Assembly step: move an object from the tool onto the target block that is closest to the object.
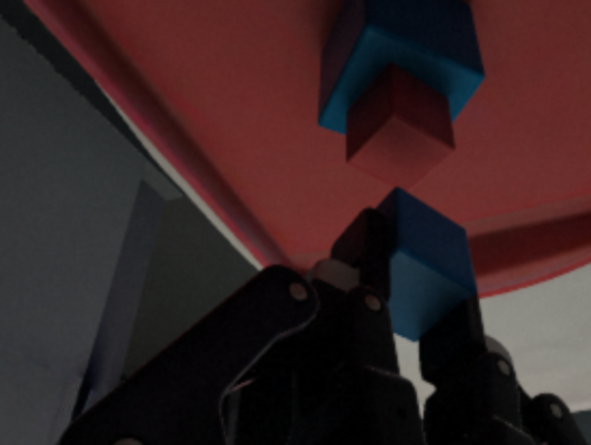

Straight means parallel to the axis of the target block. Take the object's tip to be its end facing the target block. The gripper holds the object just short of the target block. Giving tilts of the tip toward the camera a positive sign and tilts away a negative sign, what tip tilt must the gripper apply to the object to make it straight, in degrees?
+13°
